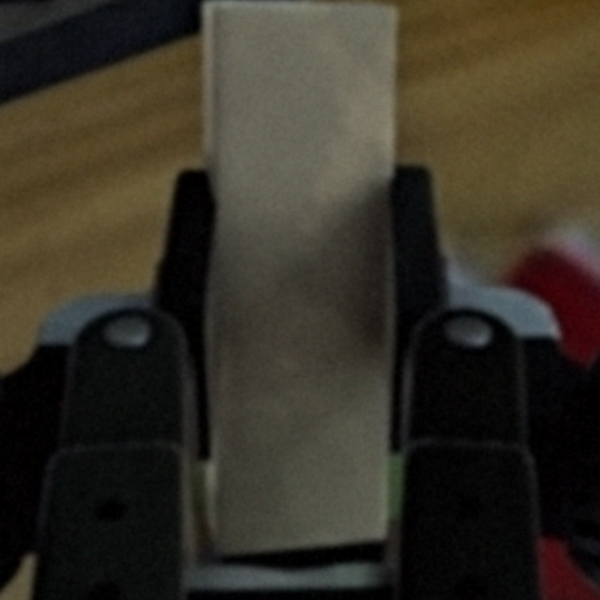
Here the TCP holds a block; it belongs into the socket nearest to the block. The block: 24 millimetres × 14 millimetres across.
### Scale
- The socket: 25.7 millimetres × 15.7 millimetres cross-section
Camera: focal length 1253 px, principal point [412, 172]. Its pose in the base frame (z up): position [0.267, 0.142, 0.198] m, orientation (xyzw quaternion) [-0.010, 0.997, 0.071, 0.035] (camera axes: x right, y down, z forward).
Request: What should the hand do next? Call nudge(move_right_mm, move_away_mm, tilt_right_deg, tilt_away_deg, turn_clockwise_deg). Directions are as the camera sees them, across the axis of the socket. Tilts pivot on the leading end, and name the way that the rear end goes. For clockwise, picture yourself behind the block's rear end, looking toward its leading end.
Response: nudge(0.3, 0.4, 0, 2, 18)

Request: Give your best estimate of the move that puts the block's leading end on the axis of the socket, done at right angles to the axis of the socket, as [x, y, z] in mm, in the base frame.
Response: [-0.3, 0.0, -0.5]

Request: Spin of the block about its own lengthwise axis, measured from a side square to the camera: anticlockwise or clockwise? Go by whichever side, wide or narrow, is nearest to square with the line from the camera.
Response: Anticlockwise

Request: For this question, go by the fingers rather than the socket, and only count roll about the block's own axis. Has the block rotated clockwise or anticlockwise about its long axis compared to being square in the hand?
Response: Anticlockwise

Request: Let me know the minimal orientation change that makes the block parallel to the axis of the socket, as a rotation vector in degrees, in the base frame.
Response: [2, 0, 0]

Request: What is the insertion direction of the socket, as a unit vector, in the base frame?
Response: [0.00, 1.00, 0.00]

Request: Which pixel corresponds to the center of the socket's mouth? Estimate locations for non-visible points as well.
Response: [297, 541]

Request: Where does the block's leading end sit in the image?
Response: [294, 526]

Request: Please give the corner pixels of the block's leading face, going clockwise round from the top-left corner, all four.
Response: [206, 513], [365, 499], [387, 540], [216, 557]

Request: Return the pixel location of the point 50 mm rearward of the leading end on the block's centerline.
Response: [296, 186]

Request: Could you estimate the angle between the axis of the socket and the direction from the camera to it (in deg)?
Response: 65.4 degrees

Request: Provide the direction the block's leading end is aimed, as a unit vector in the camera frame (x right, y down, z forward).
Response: [-0.02, 0.99, 0.17]

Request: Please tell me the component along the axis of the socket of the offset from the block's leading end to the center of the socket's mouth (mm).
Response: 2.5 mm

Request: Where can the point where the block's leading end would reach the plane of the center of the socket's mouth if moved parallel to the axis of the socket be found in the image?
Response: [294, 543]
